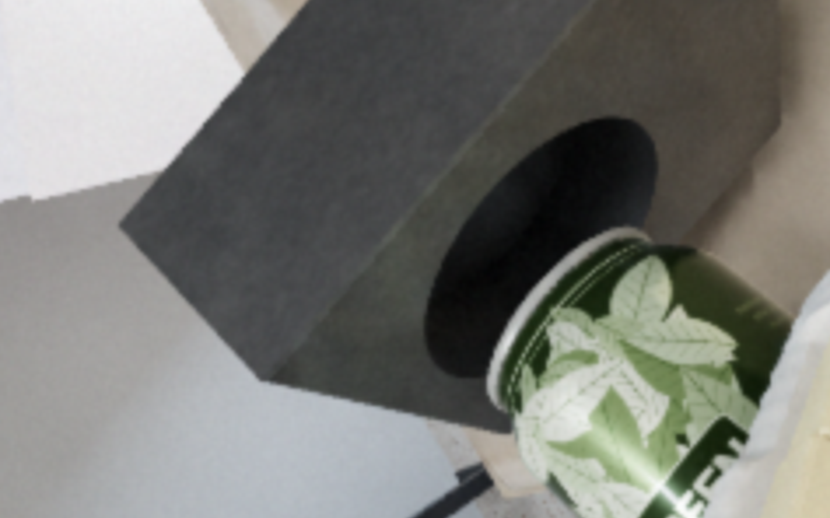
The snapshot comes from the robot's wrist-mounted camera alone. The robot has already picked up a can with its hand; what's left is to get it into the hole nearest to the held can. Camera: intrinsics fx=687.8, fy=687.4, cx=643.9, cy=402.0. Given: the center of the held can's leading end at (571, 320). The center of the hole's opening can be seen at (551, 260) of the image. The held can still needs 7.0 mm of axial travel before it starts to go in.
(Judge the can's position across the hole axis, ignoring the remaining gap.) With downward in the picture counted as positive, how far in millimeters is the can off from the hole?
+7.6 mm

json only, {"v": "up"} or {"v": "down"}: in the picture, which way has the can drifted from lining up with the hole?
{"v": "down"}

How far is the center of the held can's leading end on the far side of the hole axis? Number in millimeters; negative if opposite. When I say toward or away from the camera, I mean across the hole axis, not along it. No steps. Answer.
14.5

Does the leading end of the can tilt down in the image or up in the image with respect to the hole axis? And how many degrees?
Down, 1.1°
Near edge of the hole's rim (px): (485, 195)
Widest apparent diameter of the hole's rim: 316 px
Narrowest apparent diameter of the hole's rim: 151 px
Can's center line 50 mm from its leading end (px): (728, 455)
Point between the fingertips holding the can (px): (766, 414)
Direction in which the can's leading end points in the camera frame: [-0.74, -0.64, 0.23]
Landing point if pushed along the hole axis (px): (551, 302)
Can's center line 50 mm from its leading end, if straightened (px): (725, 458)
